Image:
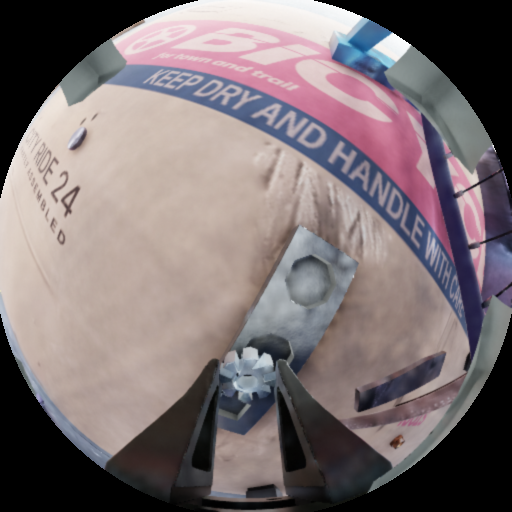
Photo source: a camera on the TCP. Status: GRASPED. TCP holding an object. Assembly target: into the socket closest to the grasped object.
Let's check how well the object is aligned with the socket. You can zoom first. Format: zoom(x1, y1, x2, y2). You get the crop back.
zoom(150, 250, 310, 410)
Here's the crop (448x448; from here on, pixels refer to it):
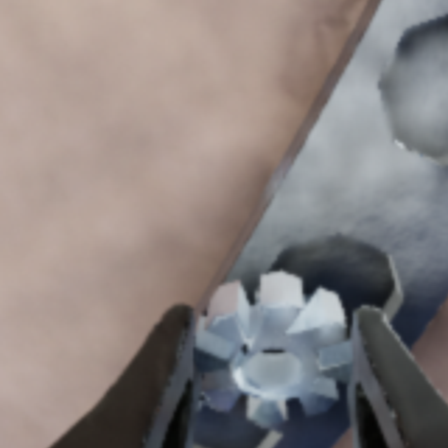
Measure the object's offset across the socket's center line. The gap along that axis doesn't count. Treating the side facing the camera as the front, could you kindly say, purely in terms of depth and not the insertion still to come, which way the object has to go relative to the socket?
Toward the front
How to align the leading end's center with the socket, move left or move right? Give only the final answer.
Right
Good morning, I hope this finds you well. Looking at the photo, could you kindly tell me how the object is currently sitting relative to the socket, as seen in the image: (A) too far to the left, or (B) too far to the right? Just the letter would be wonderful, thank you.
A
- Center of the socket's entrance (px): [330, 300]
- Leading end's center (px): [273, 334]
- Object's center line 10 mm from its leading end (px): [273, 363]
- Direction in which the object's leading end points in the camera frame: [-0.05, 0.00, 1.00]
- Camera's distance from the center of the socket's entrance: 11.9 cm
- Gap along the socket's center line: 9.5 mm
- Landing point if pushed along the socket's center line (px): [272, 312]
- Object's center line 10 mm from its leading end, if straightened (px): [274, 361]
